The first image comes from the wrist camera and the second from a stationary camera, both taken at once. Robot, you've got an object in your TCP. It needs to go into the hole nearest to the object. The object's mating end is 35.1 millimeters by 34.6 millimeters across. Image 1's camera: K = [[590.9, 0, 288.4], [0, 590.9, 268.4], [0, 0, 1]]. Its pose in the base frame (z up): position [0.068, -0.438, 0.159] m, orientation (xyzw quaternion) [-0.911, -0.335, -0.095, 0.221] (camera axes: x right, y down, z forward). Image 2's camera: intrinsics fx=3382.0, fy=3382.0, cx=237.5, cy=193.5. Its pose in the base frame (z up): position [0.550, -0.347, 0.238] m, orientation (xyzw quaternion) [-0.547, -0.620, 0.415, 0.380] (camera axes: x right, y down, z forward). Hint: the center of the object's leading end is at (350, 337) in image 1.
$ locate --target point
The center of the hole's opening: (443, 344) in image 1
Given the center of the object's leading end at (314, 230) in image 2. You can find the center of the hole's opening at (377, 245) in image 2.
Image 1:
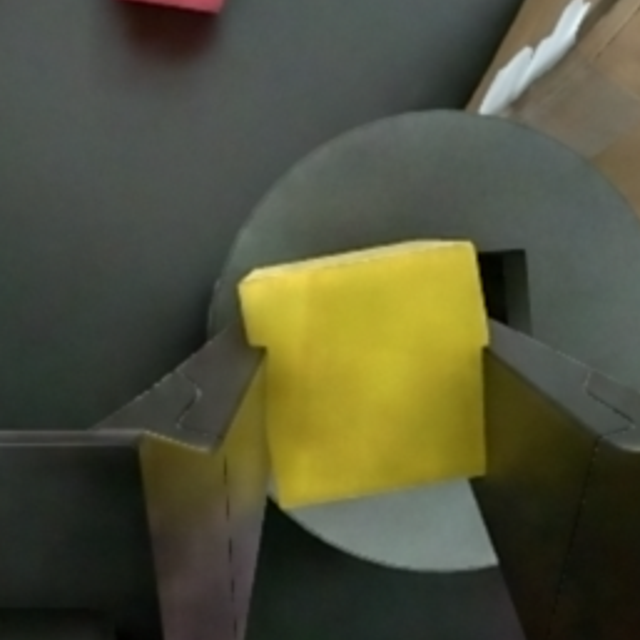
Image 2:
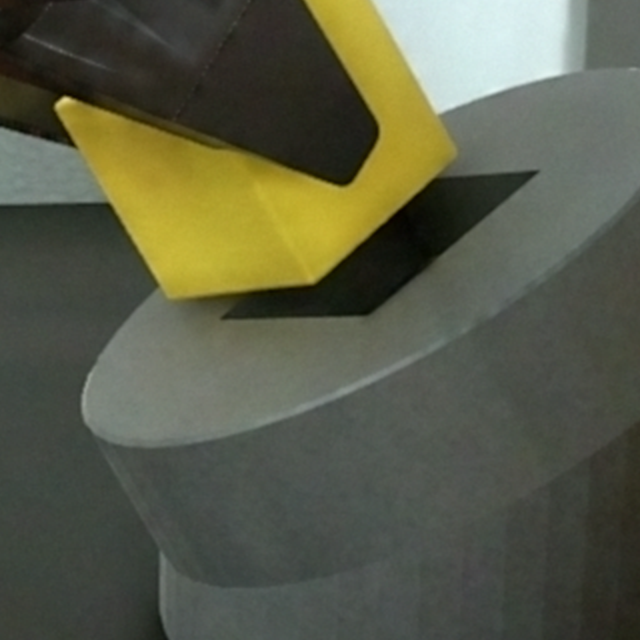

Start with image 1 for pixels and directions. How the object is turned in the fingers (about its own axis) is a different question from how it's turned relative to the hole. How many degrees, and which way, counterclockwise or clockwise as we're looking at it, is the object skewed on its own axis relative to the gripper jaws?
10 degrees counterclockwise
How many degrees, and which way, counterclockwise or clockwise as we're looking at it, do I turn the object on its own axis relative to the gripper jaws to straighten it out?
10 degrees clockwise
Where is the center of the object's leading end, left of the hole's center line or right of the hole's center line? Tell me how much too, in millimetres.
19.3 mm left
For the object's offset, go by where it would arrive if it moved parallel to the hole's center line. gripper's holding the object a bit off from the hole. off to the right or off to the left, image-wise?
to the left
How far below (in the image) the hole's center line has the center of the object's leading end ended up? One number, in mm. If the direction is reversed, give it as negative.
-1.7
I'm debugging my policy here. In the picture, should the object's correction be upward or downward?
Downward
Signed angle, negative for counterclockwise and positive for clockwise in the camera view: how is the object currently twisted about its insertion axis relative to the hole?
-5°
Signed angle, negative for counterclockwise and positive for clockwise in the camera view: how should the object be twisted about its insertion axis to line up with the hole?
5°
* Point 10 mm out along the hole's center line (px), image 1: (456, 353)
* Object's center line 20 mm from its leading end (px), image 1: (361, 357)
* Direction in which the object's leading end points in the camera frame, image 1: [0.01, -0.06, 1.00]
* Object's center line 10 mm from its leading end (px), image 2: (281, 174)
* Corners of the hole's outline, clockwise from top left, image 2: (216, 320), (386, 181), (543, 169), (368, 317)
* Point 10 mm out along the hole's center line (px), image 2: (345, 186)
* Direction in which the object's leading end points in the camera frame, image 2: [0.49, 0.83, 0.27]
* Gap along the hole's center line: 1.0 mm
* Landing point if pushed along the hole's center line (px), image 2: (317, 236)
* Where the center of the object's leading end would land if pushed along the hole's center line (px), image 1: (350, 336)
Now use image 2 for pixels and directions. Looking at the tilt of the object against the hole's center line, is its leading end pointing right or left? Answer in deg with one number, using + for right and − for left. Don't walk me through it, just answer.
1
